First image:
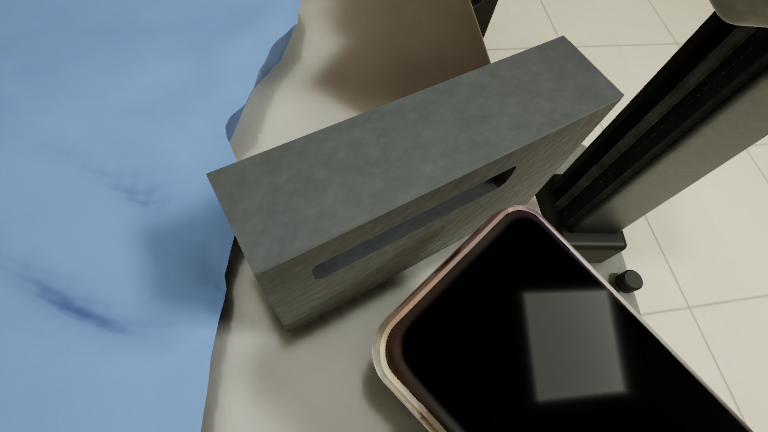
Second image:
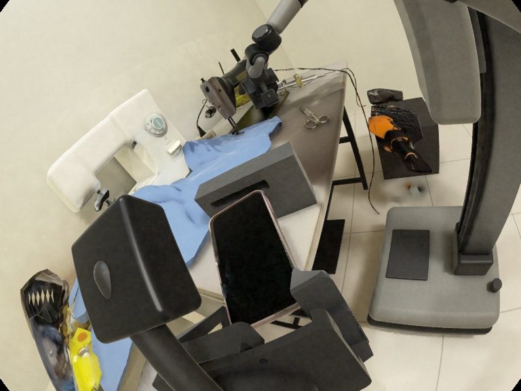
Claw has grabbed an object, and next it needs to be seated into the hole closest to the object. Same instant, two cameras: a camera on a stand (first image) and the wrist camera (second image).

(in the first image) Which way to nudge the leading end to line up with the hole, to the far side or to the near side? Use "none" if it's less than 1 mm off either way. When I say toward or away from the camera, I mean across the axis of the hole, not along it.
Far side

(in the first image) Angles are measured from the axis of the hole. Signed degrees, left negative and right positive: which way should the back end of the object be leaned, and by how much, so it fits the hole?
-10.0°

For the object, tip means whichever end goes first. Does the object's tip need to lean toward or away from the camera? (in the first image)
It needs to lean away from the camera.

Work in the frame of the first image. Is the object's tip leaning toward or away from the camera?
It's leaning toward the camera.
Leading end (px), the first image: (441, 262)
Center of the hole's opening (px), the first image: (420, 220)
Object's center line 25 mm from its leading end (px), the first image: (494, 318)
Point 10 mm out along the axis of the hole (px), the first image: (436, 243)
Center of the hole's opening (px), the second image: (238, 196)
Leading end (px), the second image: (235, 205)
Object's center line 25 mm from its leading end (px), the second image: (239, 218)
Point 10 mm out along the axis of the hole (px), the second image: (238, 201)
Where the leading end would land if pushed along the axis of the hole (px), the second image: (236, 196)
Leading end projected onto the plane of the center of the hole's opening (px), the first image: (415, 222)

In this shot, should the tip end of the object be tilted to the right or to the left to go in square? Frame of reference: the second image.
It should be tilted to the right.

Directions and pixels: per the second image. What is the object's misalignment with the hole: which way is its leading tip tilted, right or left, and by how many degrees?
Left, 15.5 degrees

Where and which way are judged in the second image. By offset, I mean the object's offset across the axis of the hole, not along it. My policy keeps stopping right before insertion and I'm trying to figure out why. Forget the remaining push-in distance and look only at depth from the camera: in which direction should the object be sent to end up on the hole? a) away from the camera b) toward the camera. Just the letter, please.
b

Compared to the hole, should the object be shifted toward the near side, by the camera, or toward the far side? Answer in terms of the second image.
Toward the near side, 0.9 mm.
